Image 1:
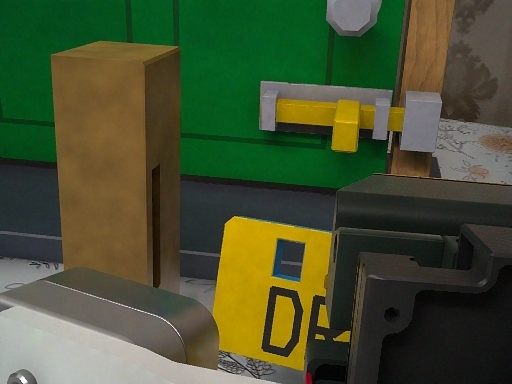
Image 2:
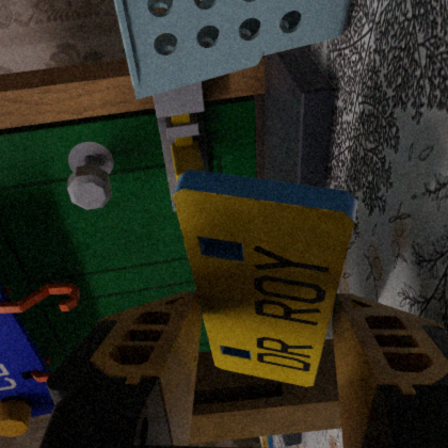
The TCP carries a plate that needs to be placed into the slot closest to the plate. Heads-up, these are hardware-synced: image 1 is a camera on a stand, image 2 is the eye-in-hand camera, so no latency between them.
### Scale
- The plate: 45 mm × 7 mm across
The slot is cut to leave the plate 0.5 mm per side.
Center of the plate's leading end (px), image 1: (220, 280)
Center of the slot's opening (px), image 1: (156, 230)
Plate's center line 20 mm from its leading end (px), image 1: (275, 291)
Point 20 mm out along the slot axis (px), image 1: (212, 237)
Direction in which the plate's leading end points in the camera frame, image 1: [-0.92, -0.14, 0.36]
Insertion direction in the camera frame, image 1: [-0.98, -0.11, 0.17]
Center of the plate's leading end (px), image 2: (264, 370)
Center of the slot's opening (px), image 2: (235, 393)
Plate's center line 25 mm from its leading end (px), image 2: (264, 349)
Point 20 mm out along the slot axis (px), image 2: (234, 372)
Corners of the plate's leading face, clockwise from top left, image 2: (222, 354), (312, 373), (309, 387), (218, 368)
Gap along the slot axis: 24 mm
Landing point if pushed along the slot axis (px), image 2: (264, 397)
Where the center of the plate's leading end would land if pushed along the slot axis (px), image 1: (153, 271)

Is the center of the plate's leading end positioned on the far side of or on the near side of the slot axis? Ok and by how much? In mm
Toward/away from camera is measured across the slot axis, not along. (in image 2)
2 mm to the near side

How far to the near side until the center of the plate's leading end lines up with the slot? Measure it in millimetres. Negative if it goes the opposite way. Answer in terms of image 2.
-2

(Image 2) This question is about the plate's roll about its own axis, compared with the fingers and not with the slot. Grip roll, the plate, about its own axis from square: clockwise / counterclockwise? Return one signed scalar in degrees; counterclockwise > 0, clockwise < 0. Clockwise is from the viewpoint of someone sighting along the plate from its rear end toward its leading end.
-11

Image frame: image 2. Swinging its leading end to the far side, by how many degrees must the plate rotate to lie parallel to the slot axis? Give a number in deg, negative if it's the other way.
-12

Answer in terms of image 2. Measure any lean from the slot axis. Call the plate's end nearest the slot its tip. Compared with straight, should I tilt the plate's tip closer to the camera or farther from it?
Closer to the camera.

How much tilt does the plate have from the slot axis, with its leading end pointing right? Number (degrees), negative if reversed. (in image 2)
1

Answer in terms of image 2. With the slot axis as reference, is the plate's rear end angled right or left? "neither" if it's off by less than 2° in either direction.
neither

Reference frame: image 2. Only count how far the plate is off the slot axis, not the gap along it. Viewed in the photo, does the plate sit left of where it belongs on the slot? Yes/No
No

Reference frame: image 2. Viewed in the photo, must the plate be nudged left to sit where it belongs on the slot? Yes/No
Yes

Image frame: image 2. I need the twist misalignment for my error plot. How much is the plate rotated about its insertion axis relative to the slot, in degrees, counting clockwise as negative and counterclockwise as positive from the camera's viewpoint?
-19°

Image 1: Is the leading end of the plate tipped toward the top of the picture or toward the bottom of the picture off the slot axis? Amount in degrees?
4° up

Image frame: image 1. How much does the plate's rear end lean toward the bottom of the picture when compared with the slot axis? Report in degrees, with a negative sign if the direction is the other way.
4
